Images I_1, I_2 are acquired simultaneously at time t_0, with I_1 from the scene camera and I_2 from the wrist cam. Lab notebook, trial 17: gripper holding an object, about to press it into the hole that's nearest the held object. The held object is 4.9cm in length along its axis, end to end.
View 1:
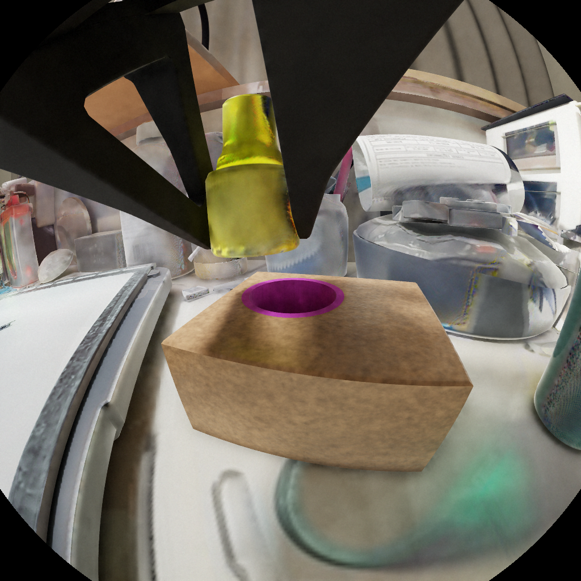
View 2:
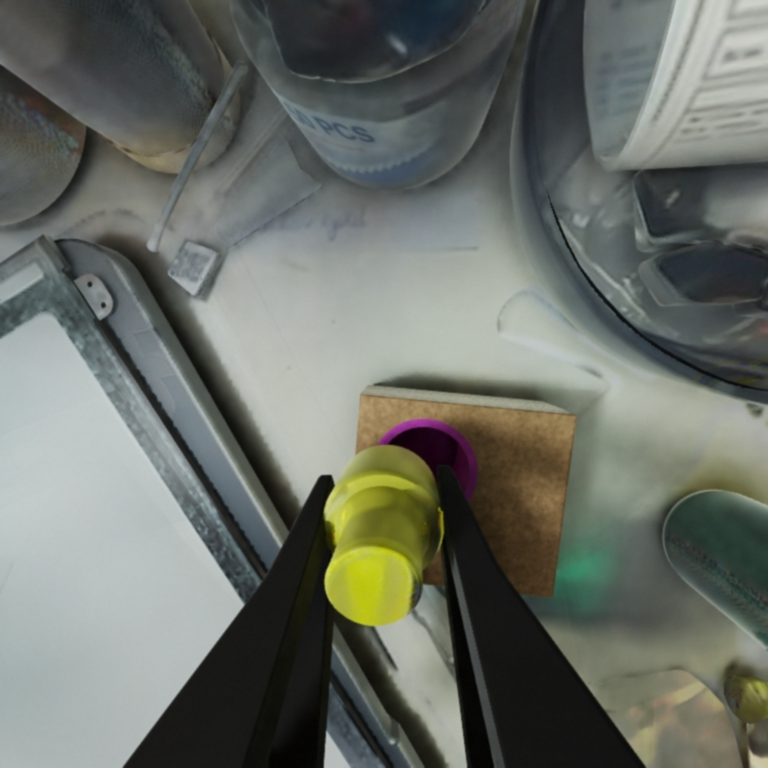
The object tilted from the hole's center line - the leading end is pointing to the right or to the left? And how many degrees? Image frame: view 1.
1° right

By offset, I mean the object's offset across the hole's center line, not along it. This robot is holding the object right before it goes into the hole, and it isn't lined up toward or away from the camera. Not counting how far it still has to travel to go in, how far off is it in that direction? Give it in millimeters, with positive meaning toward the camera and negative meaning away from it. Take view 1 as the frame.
-1.3 mm

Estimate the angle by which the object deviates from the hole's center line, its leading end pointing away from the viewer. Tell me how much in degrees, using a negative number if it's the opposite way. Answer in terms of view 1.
-1

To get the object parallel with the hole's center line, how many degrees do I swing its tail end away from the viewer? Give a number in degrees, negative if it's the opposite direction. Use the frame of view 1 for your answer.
-1

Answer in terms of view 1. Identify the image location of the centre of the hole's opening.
(292, 293)

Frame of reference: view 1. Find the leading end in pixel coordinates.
(255, 248)

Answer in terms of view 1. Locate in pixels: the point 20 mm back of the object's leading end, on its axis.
(251, 185)

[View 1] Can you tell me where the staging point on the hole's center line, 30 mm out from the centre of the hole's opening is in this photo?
(290, 201)

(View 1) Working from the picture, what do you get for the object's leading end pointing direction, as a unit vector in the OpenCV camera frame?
[0.04, 0.94, 0.34]

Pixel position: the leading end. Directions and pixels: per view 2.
(387, 493)

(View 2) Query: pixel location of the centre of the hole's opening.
(423, 472)

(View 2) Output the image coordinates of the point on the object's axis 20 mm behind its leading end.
(383, 521)

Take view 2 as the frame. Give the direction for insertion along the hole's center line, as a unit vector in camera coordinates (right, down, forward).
[0.04, -0.09, 1.00]

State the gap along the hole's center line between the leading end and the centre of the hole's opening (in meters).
0.0153

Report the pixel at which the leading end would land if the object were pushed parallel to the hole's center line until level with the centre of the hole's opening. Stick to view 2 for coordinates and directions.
(389, 477)

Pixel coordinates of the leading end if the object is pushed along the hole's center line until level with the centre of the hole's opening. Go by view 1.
(258, 294)
